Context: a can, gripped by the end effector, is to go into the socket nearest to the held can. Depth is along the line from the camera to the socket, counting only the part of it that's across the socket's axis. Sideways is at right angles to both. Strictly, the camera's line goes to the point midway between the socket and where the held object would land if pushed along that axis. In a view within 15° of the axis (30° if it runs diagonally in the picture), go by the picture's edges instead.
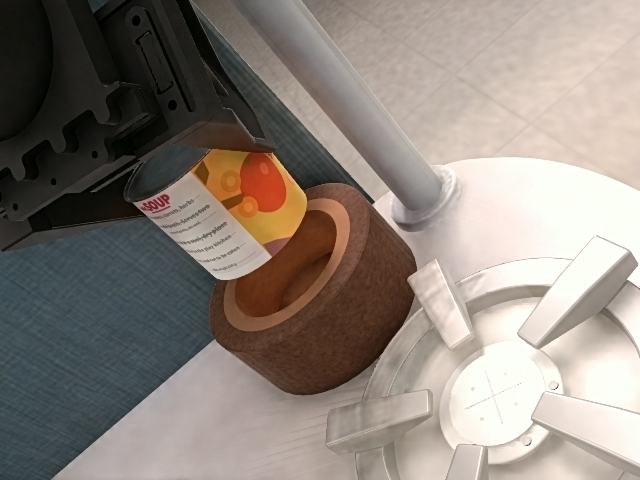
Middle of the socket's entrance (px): (283, 261)
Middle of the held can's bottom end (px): (257, 232)
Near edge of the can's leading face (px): (278, 251)
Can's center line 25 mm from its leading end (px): (223, 196)
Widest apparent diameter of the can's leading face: 123 px
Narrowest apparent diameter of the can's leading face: 53 px
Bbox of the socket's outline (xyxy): [234, 210, 336, 317]
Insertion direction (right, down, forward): [0.60, 0.59, 0.53]
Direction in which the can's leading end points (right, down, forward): [0.57, 0.65, 0.50]
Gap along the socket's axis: 23.7 mm
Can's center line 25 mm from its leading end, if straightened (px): (221, 199)
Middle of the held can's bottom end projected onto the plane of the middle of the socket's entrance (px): (288, 260)
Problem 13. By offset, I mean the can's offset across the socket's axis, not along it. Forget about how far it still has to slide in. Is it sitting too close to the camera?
Yes
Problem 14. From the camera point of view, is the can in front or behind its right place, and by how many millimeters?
In front, 2.6 mm
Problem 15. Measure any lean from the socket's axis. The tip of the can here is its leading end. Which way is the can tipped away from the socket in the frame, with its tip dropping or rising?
dropping
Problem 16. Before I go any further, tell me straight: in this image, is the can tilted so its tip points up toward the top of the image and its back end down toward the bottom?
No
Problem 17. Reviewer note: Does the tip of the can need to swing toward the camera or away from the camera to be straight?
The tip needs to swing 1.9° away from the camera.
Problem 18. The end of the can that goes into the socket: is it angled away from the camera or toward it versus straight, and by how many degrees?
Toward the camera, 1.9°
